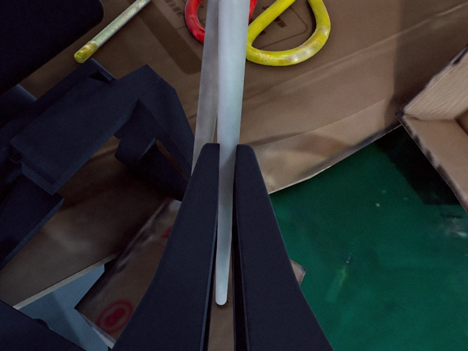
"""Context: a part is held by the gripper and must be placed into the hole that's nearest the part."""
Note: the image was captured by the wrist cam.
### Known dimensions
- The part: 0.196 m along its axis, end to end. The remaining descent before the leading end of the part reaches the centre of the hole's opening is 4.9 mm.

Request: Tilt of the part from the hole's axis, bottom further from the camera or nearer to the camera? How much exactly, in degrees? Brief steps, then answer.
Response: Bottom at (220, 299)
50 mm back along its center line: (223, 250)
If it were straight, that would be at (231, 257)
The difference has a component of 4.5 px further from the camera
At about 2.96 px/mm, that's 4.5 / 2.96 = 1.5 mm
Its top leans asin(1.5 / 50) = 2° that way, so its bottom points nearer to the camera
Answer: nearer, 2°
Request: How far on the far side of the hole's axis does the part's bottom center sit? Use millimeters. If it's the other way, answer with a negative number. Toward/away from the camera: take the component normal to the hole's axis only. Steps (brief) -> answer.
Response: Bottom at (220, 299), hole at (223, 302)
Gap along the axis ≈ 4.9 mm
Pushed straight in, it lands at (220, 302)
Its miss has a component of 1.0 px nearer to the camera
Scale that way ≈ 2.32 px/mm
Offset = 1.0 / 2.32 = 0.4 mm
Answer: -0.4
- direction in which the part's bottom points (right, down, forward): [-0.04, 0.58, 0.81]
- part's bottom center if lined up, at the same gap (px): (224, 299)
